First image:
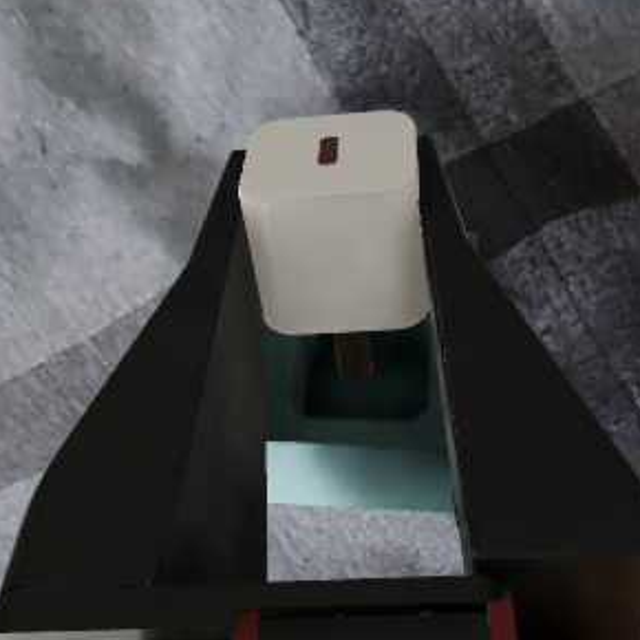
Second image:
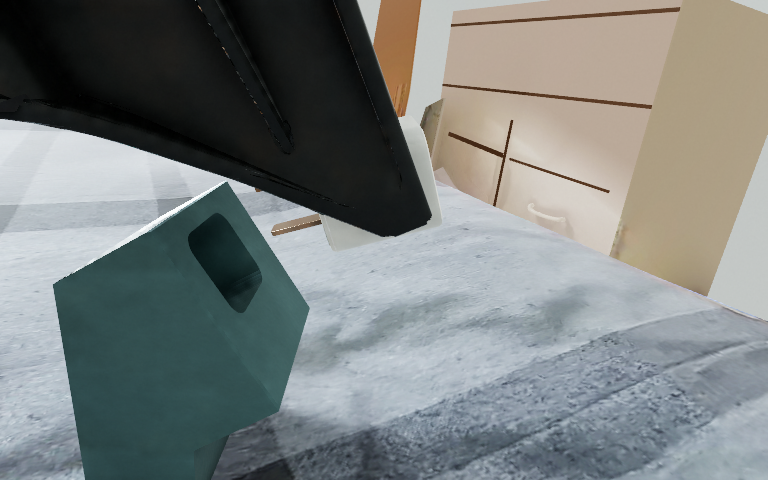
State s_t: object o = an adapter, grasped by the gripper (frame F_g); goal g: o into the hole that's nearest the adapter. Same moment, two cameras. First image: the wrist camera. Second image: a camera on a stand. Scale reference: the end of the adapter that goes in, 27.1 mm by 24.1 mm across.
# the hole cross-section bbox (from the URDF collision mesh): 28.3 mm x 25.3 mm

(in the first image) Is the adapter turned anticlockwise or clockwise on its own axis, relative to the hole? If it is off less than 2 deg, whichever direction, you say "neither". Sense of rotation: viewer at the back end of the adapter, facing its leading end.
anticlockwise
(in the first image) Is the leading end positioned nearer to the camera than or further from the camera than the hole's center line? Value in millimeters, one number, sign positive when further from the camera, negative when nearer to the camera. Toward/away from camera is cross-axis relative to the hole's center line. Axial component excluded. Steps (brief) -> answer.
The first image: leading end at (357, 350), hole at (361, 364)
The second image: leading end at (264, 209), hole at (229, 260)
Let g be the gap along the axis, d the offset away from the first image's camera, and s the offset to the right in the first image
s ≈ -0.3 mm
In the first image it looks 2.5 mm out along the axis: 0.54 g + 0.84 d = 2.5
In the second image it looks 14.4 mm out along the axis: 0.9 g + 0.17 d - 0.4 s = 14.4
Solving: g = 17.4 mm, d = -8.2 mm
So: -8.2
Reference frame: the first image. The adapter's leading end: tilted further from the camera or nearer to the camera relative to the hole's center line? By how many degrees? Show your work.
Leading end at (357, 350)
30 mm back along its center line: (338, 222)
If it were straight, that would be at (340, 252)
The difference has a component of 32.7 px further from the camera
At about 4.51 px/mm, that's 32.7 / 4.51 = 7.3 mm
Its back end leans asin(7.3 / 30) = 14° that way, so its leading end points nearer to the camera
So: 14 deg nearer
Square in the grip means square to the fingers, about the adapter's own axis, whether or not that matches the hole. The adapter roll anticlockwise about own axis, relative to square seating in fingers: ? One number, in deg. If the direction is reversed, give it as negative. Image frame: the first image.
-1
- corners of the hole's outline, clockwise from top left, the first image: (301, 312), (431, 314), (428, 421), (286, 416)
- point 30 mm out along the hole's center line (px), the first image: (346, 276)
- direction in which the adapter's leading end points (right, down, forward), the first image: [0.14, 0.85, 0.51]
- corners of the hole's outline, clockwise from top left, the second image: (182, 239), (219, 208), (265, 276), (240, 319)
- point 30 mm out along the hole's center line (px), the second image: (320, 211)
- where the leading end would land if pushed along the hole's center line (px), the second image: (210, 238)
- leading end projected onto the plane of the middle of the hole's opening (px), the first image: (365, 398)
